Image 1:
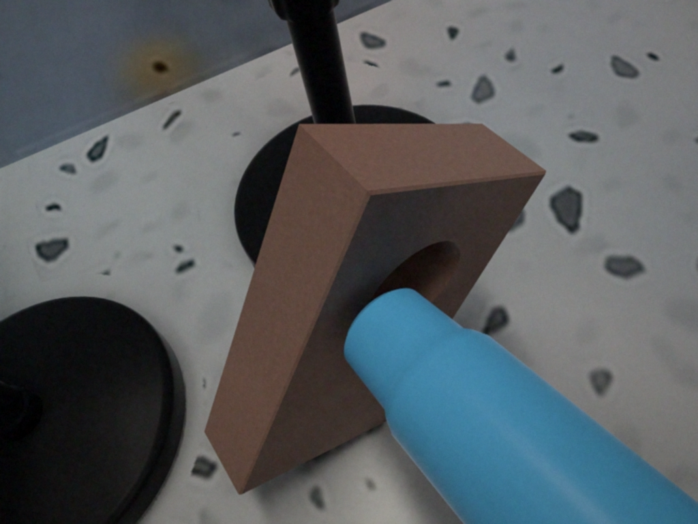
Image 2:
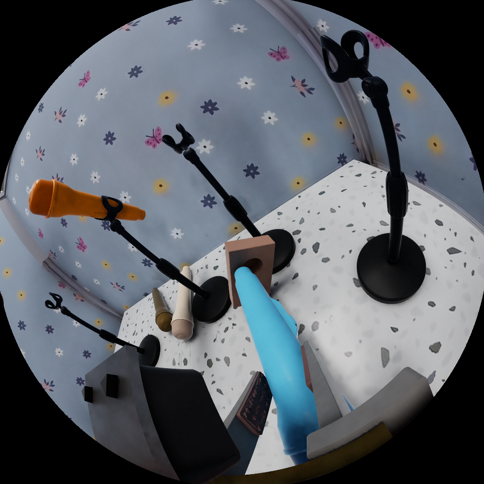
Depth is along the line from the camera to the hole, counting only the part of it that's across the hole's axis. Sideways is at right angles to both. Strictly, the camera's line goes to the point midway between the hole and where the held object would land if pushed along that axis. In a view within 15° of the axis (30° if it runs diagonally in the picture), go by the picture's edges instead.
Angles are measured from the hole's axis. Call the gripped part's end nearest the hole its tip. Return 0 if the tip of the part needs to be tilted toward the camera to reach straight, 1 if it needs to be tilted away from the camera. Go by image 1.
0

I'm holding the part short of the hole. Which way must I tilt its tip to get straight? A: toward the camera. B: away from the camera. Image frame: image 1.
A

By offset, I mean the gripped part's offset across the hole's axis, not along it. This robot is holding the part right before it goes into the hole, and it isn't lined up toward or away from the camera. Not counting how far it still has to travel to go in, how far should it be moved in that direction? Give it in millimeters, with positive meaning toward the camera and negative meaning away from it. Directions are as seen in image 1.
-11 mm

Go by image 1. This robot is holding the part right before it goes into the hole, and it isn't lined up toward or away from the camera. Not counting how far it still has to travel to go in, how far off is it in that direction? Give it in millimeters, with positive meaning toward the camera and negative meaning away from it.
+11 mm

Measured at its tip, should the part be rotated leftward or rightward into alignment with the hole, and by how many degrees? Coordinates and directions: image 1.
Rightward, 4°

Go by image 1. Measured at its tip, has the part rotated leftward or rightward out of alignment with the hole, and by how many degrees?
Leftward, 4°

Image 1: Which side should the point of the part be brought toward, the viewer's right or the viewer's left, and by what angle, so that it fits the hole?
The viewer's right, 4°

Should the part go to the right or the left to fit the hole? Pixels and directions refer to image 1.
It should go to the right.
